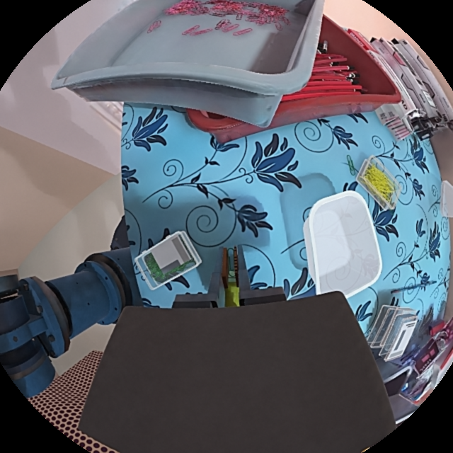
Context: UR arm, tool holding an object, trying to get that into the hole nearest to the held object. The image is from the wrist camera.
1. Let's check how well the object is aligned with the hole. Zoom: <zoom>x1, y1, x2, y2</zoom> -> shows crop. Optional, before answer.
<zoom>190, 230, 290, 330</zoom>
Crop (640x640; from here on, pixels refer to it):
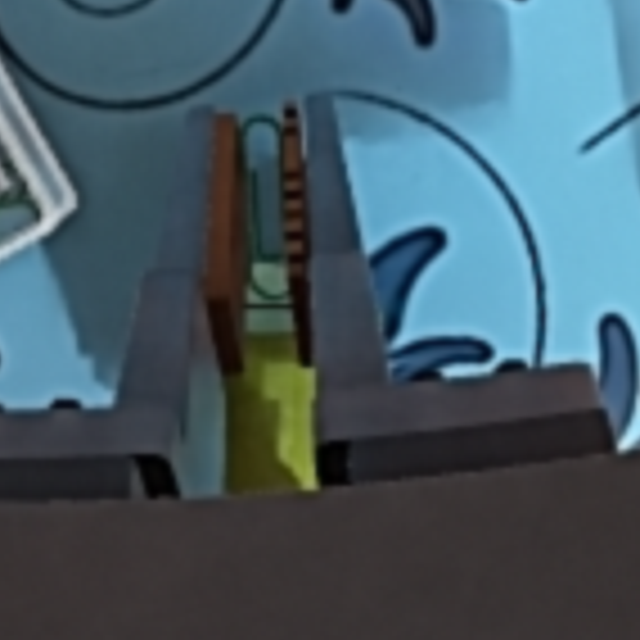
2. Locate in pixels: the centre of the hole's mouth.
(263, 306)
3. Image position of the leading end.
(274, 301)
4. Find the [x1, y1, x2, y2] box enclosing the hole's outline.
[232, 304, 293, 308]
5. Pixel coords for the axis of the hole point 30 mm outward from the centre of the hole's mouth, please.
(264, 112)
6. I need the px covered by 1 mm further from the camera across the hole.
1.7
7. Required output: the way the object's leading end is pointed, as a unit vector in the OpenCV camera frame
[0.06, 0.99, 0.13]
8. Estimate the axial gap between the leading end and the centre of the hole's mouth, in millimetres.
1.4
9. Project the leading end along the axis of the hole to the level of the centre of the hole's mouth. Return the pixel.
(274, 310)
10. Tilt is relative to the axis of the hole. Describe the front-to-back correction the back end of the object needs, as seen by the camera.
Leaning away from the camera
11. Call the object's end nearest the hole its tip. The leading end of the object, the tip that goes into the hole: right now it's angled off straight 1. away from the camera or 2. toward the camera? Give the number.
1
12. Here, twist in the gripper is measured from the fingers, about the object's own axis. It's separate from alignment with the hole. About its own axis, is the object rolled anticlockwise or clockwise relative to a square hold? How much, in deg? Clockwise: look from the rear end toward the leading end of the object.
Hard to tell from this view: probably between 16° clockwise and 23° anticlockwise. A closer look or another angle would help.
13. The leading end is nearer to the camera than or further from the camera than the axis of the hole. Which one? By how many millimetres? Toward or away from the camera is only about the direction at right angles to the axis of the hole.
Unclear from this view: probably between 9.0 mm nearer and 3.0 mm further. I'd look again from closer, or from another side.
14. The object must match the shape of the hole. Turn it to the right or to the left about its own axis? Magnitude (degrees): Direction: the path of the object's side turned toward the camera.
Can't tell exactly from this view: probably between 6° left and 34° right. I'd look again from closer, or from another side.
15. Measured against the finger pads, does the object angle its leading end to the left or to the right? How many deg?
4° left
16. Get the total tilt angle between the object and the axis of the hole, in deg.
9
